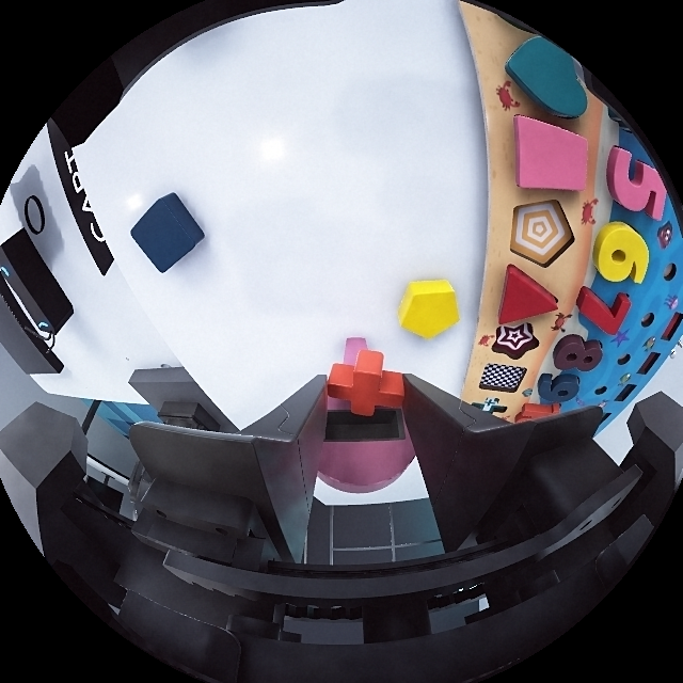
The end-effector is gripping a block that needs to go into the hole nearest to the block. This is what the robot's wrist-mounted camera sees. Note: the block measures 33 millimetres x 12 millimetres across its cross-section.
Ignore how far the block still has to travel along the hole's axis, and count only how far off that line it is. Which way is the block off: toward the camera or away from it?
Away from the camera, 8.8 mm.

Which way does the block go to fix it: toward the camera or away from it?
Toward the camera, 8.8 mm.

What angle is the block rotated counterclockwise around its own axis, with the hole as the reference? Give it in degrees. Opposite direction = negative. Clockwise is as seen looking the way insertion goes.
-12

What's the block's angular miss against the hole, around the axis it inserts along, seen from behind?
12 degrees clockwise

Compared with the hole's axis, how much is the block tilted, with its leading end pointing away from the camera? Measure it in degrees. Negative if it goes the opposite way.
0

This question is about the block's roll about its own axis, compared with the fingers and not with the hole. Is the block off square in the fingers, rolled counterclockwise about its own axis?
no

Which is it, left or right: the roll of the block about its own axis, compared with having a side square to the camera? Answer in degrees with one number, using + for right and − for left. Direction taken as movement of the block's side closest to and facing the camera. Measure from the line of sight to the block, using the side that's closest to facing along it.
-1
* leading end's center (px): (363, 405)
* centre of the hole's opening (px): (361, 424)
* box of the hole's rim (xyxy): [322, 410, 399, 439]
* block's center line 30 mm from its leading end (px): (369, 365)
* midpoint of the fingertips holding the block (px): (362, 385)
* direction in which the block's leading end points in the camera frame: [-0.01, 0.71, 0.70]
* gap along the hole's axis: 4.4 mm
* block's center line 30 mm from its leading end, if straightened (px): (368, 365)
